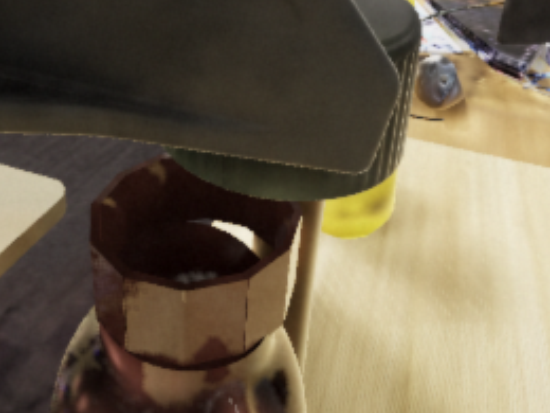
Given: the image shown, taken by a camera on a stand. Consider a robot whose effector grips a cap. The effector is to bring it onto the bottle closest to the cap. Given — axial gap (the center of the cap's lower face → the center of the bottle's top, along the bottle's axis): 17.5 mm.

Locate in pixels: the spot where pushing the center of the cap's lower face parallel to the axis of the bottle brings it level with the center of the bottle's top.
(276, 212)

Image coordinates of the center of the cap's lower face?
(284, 120)

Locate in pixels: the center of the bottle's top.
(199, 207)

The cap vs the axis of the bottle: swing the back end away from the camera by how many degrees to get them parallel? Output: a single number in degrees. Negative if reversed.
0
